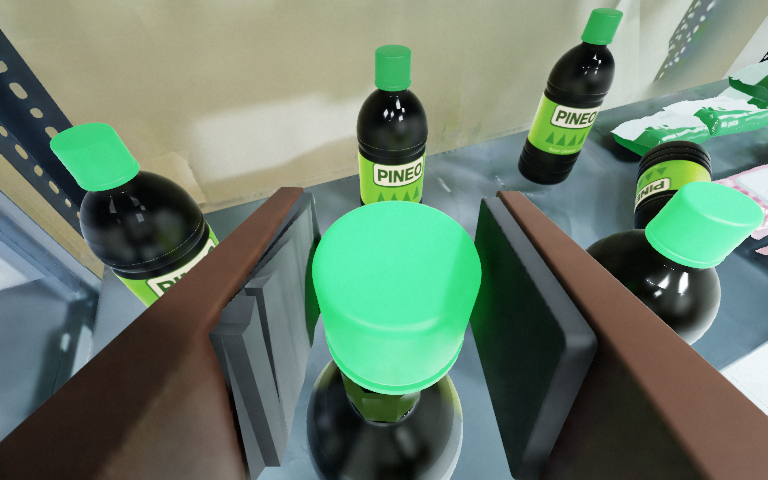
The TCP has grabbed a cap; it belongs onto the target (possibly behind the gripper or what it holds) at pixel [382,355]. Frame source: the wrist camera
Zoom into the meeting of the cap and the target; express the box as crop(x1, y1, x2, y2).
crop(300, 210, 570, 480)
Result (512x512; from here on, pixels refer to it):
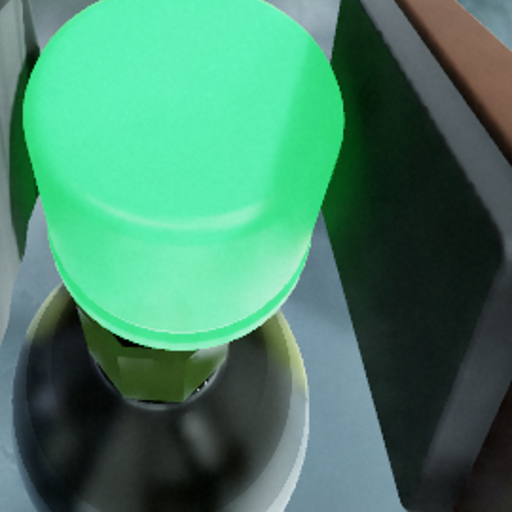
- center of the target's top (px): [157, 276]
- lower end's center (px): [178, 215]
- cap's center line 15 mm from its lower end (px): [180, 146]
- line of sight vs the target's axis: 23 degrees
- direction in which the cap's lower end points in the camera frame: [0.01, 0.65, 0.76]
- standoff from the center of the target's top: 24.7 mm
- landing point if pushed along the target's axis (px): [175, 297]
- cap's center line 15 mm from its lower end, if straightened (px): [181, 142]

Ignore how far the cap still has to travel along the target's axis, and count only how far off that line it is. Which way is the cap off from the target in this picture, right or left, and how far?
Right, 2.8 mm

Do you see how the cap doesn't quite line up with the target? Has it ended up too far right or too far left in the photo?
It's ended up too far right.

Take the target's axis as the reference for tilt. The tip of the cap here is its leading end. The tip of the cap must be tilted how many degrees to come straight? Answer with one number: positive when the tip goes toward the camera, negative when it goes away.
+2°

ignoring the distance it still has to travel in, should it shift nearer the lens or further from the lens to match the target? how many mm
further from the lens, 3.2 mm
